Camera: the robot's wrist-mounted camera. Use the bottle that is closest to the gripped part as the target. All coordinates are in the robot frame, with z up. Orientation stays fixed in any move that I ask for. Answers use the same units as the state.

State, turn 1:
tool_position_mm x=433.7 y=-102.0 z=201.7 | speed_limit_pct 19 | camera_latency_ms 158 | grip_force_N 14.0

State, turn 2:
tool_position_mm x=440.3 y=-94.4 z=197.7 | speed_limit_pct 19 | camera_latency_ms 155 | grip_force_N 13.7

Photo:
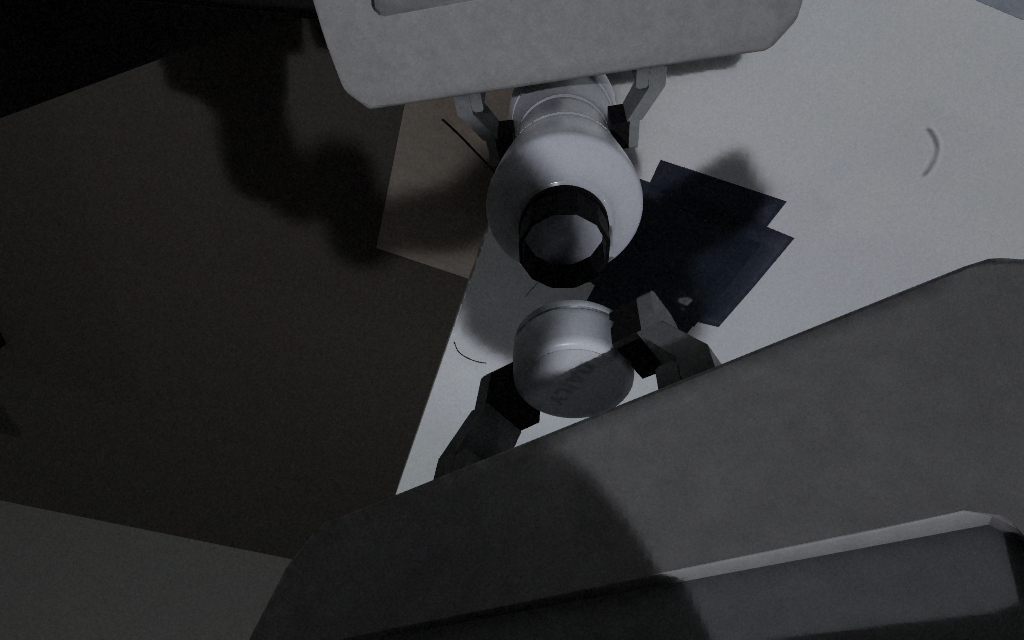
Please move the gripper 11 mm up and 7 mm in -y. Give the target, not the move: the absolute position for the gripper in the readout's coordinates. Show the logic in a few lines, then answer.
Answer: Now at x=440.3 y=-94.4 z=197.7
Move by x=0.0 y=-7.0 z=11.0
x: 440.3 + 0.0 = 440.3
y: -94.4 - 7.0 = -101.4
z: 197.7 + 11.0 = 208.7
So: x=440.3 y=-101.4 z=208.7
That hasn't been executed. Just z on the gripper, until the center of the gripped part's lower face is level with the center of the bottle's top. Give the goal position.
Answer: x=440.3 y=-94.4 z=166.8
